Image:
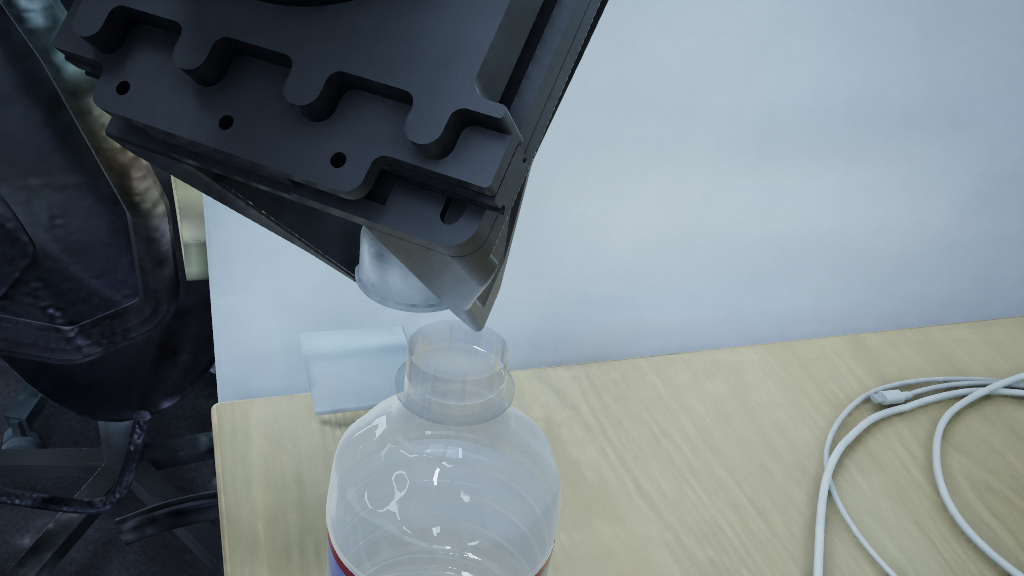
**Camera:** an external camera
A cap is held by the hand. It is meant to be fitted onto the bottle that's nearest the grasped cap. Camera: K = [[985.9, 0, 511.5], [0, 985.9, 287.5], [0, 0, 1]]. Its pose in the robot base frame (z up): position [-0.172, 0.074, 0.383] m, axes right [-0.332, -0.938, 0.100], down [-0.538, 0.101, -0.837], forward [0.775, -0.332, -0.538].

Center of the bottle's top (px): x=458, y=347
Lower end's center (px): x=418, y=276
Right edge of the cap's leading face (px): x=481, y=280
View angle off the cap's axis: 56°
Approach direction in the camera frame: [-0.10, 0.84, 0.54]
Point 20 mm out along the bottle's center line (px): x=464, y=279
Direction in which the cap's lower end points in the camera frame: [-0.09, 0.82, 0.57]
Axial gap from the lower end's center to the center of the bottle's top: 23.1 mm
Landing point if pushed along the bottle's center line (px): x=413, y=356
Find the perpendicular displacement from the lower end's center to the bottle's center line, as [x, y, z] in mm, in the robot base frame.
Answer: [1.3, -11.7, 0.0]
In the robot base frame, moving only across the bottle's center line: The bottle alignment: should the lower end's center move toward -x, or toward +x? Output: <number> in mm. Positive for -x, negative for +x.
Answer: -1.3
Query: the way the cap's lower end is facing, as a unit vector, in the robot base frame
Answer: [0.03, -0.02, -1.00]
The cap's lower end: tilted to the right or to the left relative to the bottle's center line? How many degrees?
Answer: 0°
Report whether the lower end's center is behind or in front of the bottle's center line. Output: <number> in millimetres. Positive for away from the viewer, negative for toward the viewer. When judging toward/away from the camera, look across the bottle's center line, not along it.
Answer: -5.0
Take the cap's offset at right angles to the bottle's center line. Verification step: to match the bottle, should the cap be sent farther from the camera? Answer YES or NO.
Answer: YES
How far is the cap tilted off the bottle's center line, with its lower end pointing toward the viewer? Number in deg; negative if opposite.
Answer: -2
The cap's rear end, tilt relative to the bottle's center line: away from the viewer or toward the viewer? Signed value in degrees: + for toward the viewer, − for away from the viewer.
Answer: 2
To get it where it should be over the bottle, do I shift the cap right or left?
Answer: right
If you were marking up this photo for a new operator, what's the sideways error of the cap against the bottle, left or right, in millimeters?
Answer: Left, 10.7 mm
